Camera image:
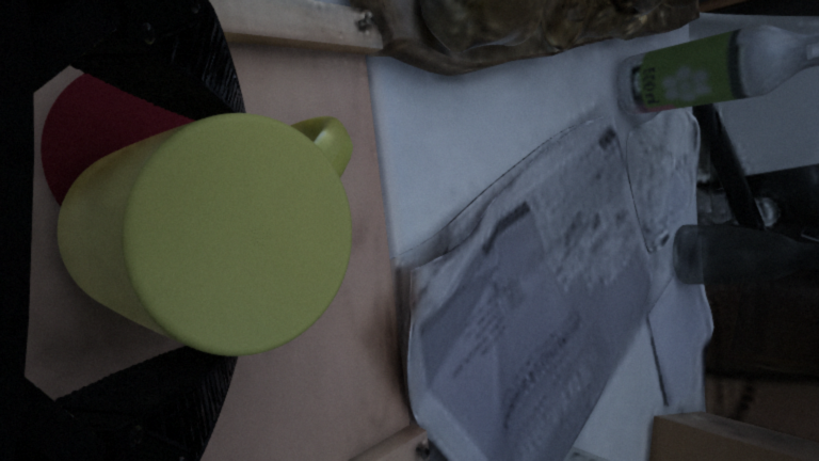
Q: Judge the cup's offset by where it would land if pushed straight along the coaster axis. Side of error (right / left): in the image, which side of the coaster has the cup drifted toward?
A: Left
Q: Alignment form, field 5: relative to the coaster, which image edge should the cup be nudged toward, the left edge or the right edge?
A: Right edge
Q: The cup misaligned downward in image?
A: Yes
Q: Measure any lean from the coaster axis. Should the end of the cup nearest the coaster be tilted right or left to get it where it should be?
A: right
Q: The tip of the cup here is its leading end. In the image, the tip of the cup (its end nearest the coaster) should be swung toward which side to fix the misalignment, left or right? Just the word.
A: right
